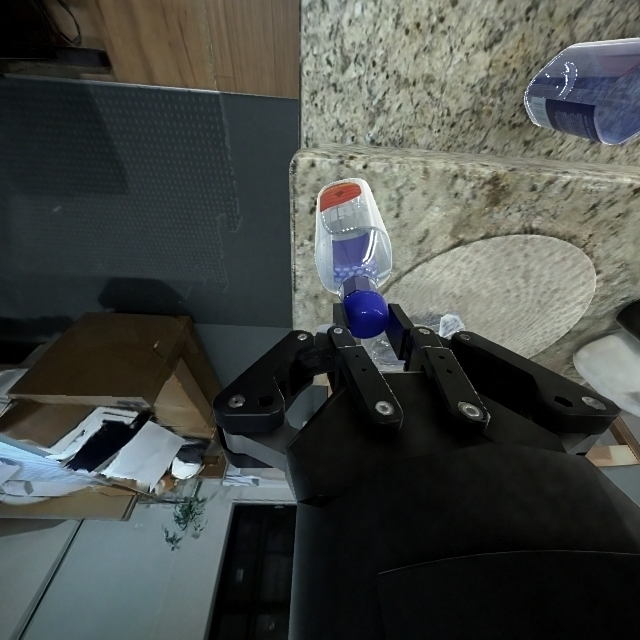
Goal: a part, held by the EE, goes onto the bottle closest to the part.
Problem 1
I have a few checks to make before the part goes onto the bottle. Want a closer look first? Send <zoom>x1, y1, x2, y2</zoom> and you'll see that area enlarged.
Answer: <zoom>310, 260, 410, 360</zoom>
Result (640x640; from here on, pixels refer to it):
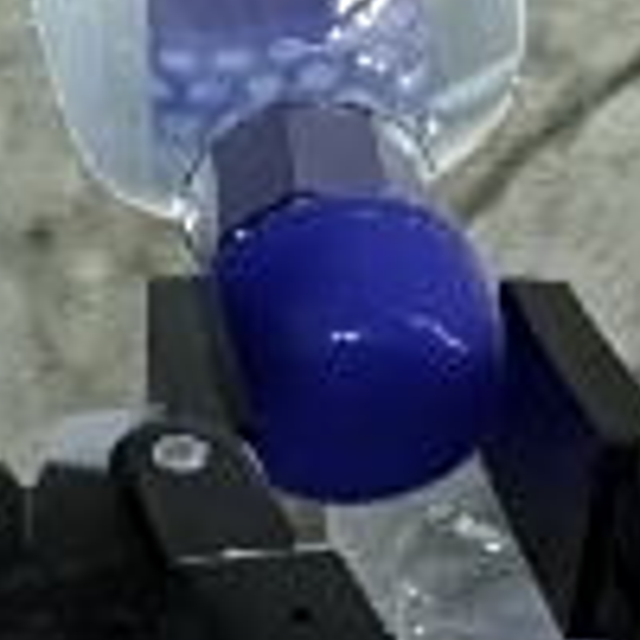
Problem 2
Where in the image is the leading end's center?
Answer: (339, 294)
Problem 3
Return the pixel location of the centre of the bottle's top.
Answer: (319, 278)
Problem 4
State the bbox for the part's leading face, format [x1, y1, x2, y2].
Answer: [200, 185, 479, 390]
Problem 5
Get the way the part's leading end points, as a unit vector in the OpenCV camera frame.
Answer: [-0.01, -0.72, 0.70]
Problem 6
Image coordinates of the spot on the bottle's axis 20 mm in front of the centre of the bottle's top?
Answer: (339, 406)
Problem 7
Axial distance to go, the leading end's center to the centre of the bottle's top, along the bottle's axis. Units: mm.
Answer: 3.1 mm
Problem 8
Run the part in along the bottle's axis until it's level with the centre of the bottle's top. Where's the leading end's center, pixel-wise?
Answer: (336, 276)
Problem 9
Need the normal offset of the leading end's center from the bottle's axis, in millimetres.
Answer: 1.9 mm
